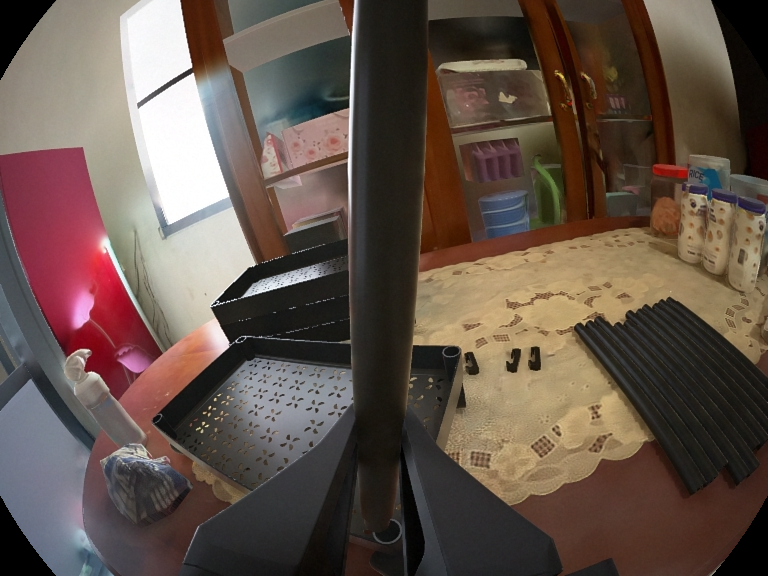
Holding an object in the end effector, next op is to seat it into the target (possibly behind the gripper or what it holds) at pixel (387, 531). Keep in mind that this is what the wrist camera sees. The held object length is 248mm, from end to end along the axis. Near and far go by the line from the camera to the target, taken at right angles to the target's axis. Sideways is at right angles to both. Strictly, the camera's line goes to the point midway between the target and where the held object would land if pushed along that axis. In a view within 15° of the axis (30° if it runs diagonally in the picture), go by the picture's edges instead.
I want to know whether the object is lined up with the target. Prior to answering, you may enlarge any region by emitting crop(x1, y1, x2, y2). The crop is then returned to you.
crop(300, 470, 400, 570)
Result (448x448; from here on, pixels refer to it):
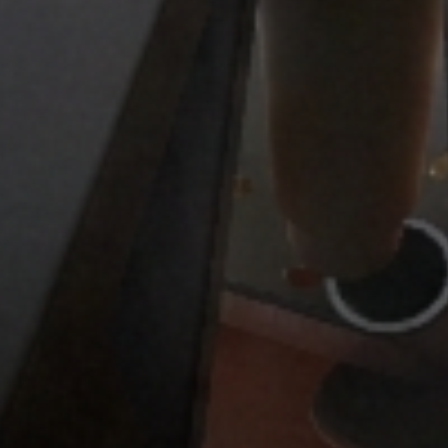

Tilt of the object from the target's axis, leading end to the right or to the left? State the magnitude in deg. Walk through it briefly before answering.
Leading end at (345, 234)
50 mm back along its center line: (349, 47)
If it were straight, that would be at (209, 59)
The difference has a component of 119.1 px to the right
At about 10.27 px/mm, that's 119.1 / 10.27 = 11.6 mm
Its tail end leans asin(11.6 / 50) = 13° that way, so its leading end points to the left
Final answer: 13° left

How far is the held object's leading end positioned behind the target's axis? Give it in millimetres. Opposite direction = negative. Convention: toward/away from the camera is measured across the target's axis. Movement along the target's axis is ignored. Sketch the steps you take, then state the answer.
Leading end at (345, 234), target at (391, 273)
Gap along the axis ≈ 11.2 mm
Pushed straight in, it lands at (367, 262)
Its miss has a component of 22.7 px away from the viewer
Scale that way ≈ 6.74 px/mm
Offset = 22.7 / 6.74 = 3.4 mm
Final answer: 3.4

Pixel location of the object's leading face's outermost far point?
(315, 195)

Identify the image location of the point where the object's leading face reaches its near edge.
(375, 274)

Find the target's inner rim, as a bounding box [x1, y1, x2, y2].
[338, 227, 446, 320]

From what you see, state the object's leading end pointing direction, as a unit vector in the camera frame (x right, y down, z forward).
[-0.03, 0.92, 0.39]
